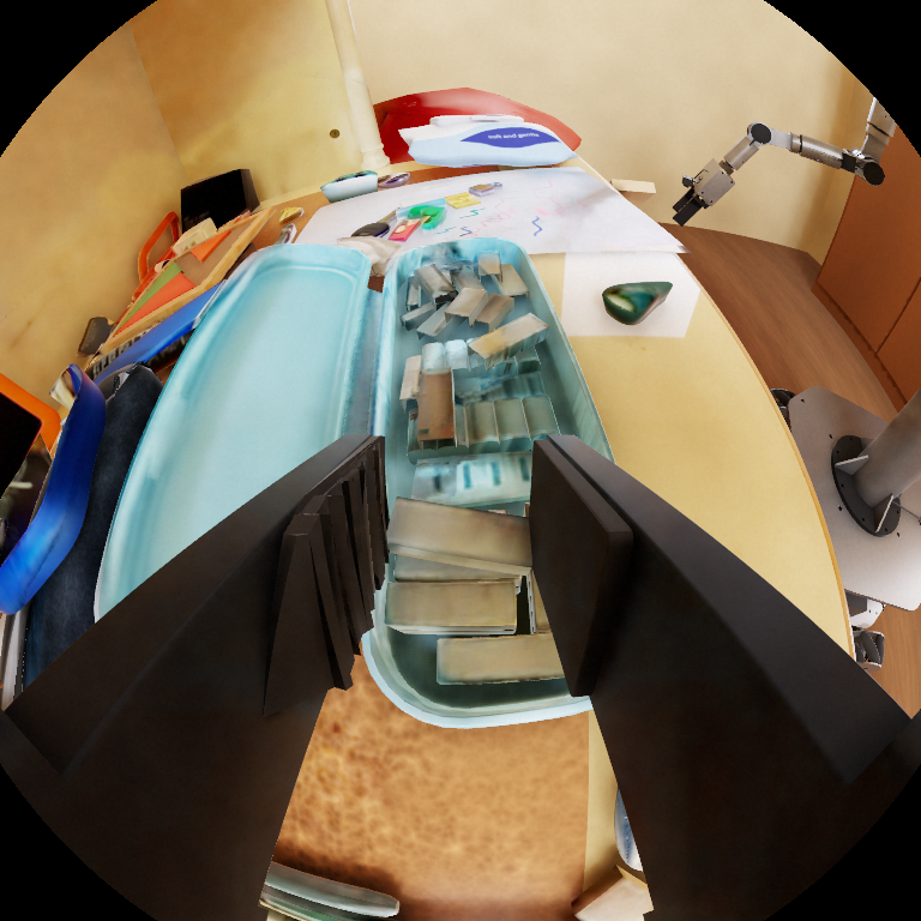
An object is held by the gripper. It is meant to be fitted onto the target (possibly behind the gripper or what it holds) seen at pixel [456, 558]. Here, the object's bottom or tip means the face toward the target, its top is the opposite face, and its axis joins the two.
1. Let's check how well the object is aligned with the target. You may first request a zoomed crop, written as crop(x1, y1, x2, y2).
crop(310, 420, 590, 700)
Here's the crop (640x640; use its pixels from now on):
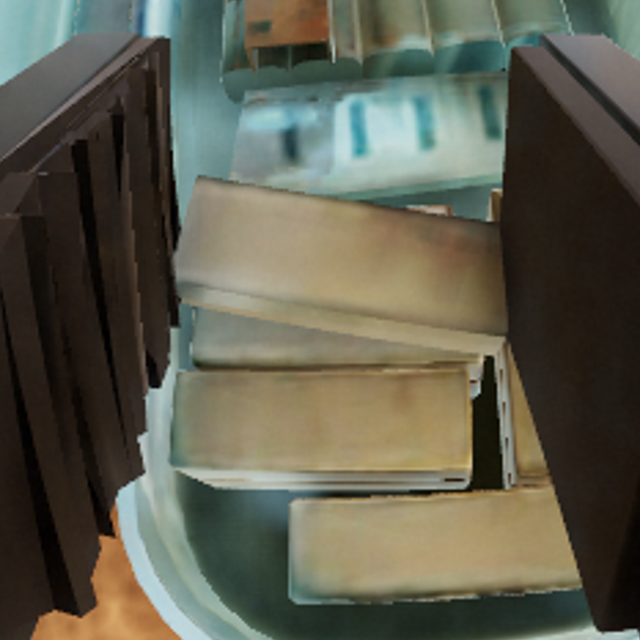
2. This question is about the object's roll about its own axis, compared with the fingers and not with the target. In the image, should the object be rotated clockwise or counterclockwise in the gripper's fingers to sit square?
counterclockwise
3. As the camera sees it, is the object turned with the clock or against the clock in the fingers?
with
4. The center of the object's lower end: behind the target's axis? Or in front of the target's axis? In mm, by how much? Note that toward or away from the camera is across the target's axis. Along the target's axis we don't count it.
Behind, 0.9 mm
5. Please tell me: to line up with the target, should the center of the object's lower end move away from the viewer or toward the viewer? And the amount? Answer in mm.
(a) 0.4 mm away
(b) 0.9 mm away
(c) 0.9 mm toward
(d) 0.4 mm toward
c
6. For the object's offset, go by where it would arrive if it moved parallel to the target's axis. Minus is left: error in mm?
2.6 mm
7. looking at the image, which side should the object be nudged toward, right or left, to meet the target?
left
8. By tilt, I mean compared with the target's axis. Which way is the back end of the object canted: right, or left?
It's canted right.
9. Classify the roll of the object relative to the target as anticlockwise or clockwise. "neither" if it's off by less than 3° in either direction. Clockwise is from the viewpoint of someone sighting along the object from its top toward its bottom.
Clockwise
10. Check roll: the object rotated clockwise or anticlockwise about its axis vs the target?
Clockwise
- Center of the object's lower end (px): [344, 278]
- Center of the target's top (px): [333, 317]
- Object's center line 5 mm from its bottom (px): [344, 259]
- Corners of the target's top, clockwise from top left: [194, 270], [480, 263], [485, 362], [186, 366]
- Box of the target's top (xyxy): [186, 263, 485, 366]
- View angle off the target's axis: 19°
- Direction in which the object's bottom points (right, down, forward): [0.00, 0.56, 0.83]
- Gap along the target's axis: 8.0 mm
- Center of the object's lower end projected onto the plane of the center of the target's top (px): [352, 302]
